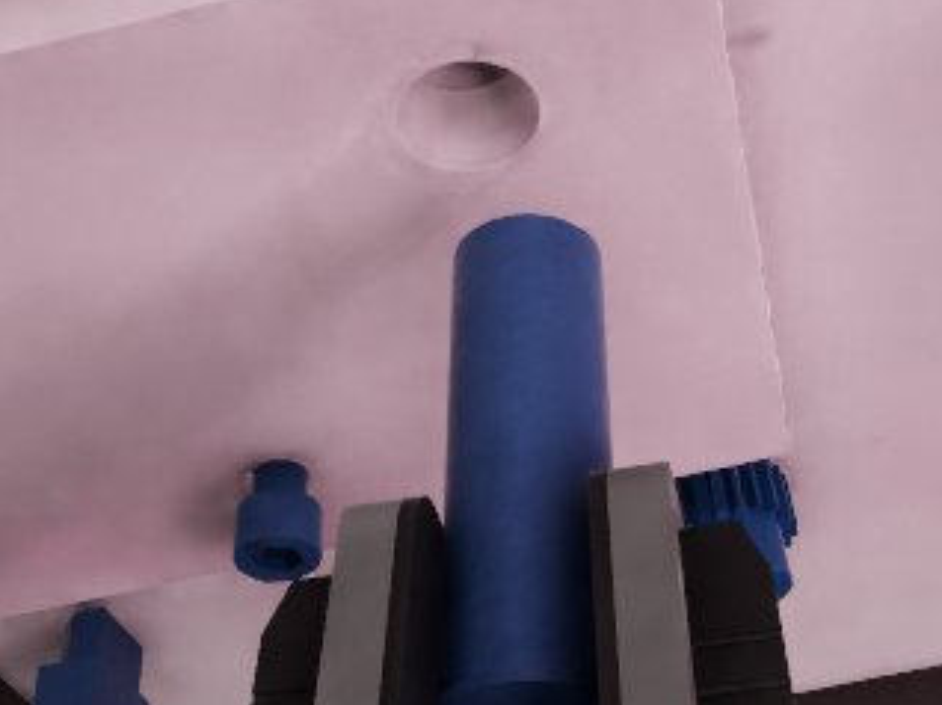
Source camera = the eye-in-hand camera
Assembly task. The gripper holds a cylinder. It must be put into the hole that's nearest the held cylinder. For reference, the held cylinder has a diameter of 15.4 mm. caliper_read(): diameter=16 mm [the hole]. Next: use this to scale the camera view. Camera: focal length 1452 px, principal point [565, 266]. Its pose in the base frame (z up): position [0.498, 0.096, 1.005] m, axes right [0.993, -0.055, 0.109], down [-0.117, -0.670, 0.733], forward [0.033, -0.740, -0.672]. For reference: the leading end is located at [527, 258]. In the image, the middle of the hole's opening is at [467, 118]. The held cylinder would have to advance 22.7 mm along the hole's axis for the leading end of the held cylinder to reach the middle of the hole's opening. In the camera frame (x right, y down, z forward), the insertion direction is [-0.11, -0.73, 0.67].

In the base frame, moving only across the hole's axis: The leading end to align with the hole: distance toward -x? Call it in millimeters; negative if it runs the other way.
4.7
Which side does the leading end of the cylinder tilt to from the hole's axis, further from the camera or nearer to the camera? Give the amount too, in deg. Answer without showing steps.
nearer, 2°
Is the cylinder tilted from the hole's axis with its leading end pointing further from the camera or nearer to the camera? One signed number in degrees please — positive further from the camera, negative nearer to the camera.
-2
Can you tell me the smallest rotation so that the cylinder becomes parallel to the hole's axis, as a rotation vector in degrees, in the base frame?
[-2, 5, 0]
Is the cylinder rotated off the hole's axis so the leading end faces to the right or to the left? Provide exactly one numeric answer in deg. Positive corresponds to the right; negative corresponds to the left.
5
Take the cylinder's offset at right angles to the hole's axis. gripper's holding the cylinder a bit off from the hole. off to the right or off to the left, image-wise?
to the right
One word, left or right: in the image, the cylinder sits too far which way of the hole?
right
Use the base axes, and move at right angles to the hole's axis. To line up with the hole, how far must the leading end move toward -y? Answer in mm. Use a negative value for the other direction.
0.2
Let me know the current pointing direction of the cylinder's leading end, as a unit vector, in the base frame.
[0.09, 0.04, -1.00]
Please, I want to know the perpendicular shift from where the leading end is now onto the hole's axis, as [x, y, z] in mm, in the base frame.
[-4.7, -0.2, 0.0]
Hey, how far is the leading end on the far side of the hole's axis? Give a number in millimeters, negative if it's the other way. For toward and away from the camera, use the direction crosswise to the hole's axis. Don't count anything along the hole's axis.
-0.2
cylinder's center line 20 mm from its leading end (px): [529, 420]
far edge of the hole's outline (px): [474, 170]
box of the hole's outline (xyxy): [396, 62, 538, 170]
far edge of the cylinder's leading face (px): [531, 304]
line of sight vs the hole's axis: 42°
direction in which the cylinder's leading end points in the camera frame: [-0.02, -0.77, 0.64]
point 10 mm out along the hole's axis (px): [473, 179]
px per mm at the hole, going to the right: 8.8
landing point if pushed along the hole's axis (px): [509, 112]
